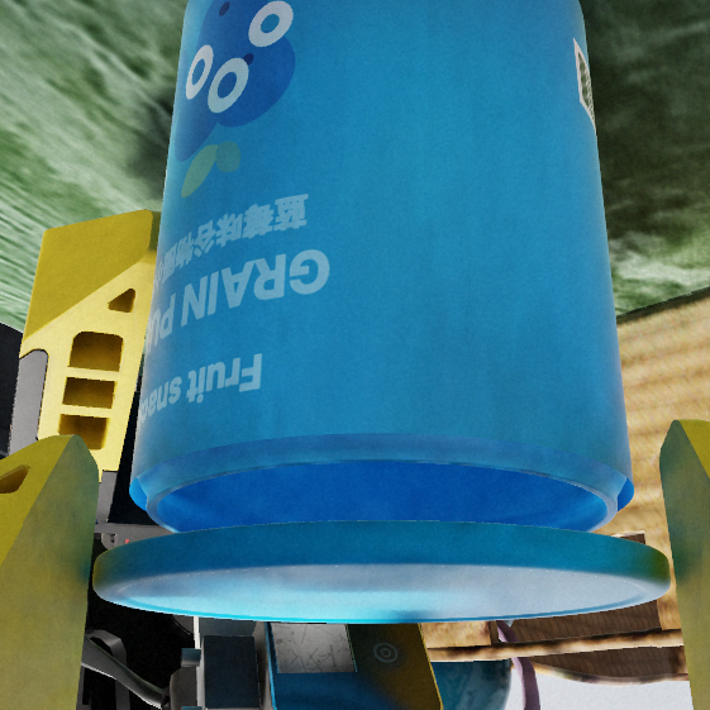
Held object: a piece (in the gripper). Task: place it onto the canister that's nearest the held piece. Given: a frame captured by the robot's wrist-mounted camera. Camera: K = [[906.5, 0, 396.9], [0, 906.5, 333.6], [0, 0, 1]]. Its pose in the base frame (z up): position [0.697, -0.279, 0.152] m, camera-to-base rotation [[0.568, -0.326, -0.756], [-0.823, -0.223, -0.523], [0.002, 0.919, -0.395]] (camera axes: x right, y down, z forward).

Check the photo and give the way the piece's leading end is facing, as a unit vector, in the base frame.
[0.02, 0.01, -1.00]
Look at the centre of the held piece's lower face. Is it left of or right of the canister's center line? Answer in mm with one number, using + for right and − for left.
0.1
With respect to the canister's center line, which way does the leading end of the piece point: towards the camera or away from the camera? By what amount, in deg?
1° towards
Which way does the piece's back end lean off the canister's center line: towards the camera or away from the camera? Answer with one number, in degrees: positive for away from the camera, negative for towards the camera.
1
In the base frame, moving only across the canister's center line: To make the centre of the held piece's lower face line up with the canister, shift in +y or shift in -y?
-y
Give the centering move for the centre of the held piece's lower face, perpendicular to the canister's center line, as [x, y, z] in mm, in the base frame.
[-6.1, -4.0, 0.0]
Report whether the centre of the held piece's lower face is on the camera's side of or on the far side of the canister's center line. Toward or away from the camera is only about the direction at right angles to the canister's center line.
Camera's side
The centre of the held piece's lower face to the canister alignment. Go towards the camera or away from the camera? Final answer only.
Away
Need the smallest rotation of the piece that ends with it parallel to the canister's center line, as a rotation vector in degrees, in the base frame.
[-1, 1, 0]
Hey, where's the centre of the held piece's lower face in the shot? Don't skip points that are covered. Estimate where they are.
[383, 570]
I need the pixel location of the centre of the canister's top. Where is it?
[382, 521]
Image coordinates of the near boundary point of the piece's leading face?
[383, 518]
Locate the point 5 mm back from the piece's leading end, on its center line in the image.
[383, 598]
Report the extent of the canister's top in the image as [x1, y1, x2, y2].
[145, 459, 617, 559]
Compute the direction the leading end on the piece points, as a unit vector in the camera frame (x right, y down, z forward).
[0.00, -0.93, 0.38]
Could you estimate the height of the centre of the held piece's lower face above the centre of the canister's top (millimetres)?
10.5
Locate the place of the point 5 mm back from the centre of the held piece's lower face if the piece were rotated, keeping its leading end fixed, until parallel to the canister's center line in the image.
[382, 598]
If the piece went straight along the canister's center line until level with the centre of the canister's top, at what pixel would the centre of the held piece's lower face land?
[383, 513]
